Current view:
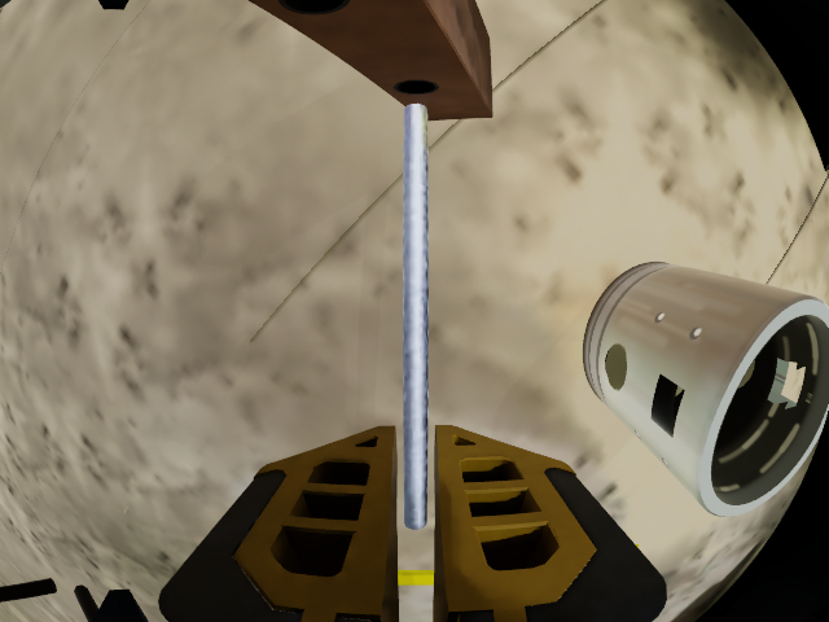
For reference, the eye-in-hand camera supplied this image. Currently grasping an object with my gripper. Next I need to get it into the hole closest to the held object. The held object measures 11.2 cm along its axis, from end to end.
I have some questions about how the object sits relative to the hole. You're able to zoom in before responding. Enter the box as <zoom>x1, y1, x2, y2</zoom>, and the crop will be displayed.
<zoom>320, 60, 480, 220</zoom>
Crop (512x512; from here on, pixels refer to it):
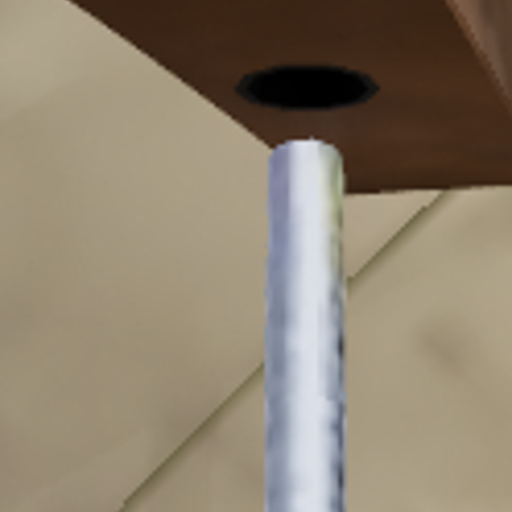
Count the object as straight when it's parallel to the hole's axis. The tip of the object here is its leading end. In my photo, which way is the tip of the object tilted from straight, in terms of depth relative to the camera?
Away from the camera
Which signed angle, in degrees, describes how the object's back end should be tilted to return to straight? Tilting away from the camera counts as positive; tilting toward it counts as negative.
+11°
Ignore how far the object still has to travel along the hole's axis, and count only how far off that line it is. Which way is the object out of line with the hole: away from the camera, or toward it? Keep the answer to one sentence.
It is out of line away from the camera.
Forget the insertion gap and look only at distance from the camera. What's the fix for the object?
Move it toward the camera.
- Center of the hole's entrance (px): [307, 88]
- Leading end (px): [305, 153]
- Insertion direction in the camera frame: [0.00, -0.98, -0.22]
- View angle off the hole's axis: 70°
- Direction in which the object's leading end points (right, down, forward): [0.00, -1.00, -0.03]
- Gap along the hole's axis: 0.003 m
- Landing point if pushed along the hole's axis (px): [305, 119]
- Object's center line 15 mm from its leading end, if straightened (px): [305, 326]
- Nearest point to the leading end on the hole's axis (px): [307, 125]
